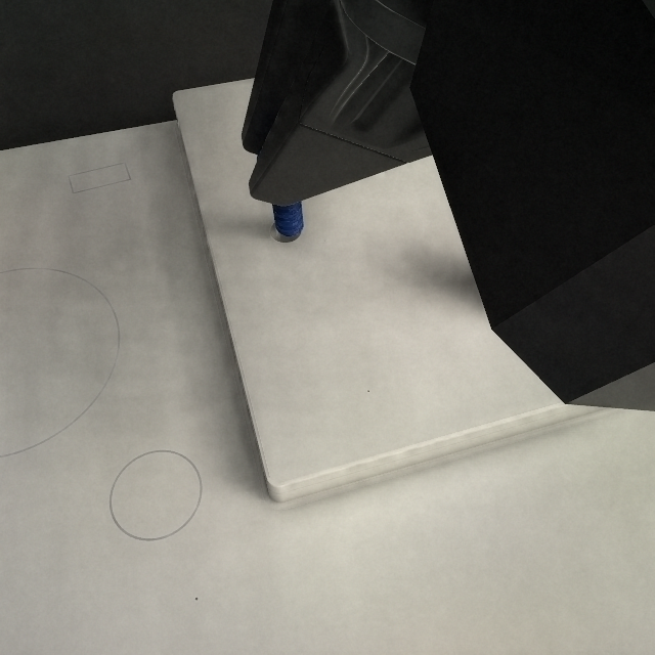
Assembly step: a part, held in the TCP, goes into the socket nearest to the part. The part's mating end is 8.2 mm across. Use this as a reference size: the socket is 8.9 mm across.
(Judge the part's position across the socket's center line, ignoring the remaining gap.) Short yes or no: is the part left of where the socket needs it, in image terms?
No
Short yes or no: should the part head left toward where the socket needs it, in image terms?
Yes
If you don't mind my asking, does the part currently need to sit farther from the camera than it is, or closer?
farther
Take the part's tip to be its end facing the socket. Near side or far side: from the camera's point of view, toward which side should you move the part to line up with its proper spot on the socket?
Far side
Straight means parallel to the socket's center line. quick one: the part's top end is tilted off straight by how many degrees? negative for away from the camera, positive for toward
+5°
